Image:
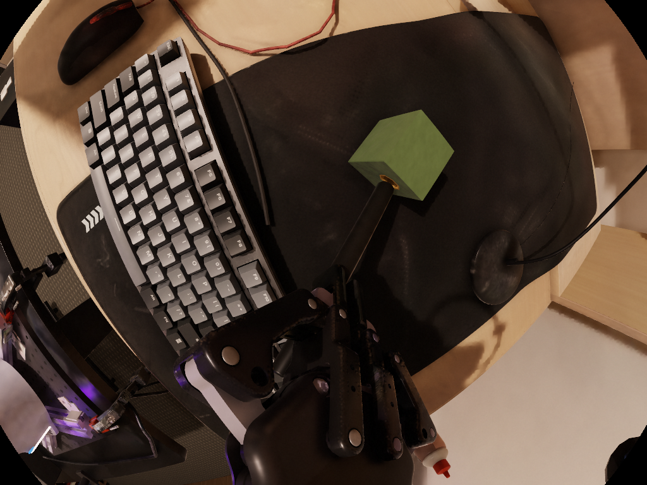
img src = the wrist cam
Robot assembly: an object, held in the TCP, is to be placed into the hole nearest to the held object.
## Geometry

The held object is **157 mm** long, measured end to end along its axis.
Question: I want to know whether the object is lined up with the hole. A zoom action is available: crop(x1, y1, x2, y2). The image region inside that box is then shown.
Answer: crop(320, 150, 420, 250)
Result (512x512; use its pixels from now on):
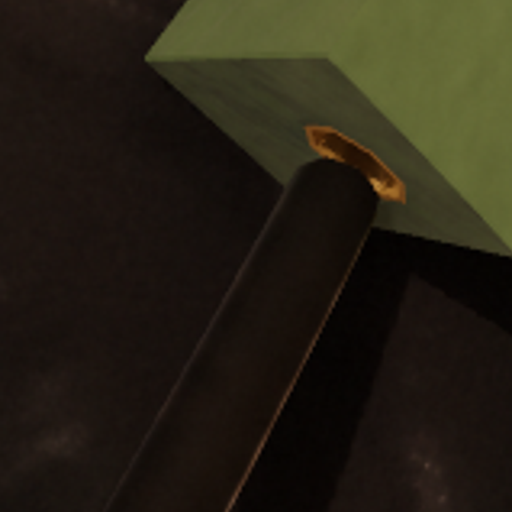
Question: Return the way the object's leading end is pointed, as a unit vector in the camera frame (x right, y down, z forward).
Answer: [0.48, -0.78, 0.39]
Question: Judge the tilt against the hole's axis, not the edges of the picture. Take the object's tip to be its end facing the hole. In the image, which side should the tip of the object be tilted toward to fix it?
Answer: Right
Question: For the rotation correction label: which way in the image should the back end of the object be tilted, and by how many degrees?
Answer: Left, 6°
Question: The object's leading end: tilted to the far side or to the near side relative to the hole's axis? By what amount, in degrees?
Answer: 26° to the far side
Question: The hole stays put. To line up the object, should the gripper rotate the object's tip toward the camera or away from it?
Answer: Rotate the tip 26° toward the camera.
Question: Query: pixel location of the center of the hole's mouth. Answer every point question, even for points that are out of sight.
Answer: (355, 163)
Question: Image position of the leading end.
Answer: (340, 187)
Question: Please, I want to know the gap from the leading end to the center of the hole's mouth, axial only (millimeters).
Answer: 3.7
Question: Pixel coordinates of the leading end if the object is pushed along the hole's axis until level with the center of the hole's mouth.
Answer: (352, 168)
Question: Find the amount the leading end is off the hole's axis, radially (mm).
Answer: 3.1
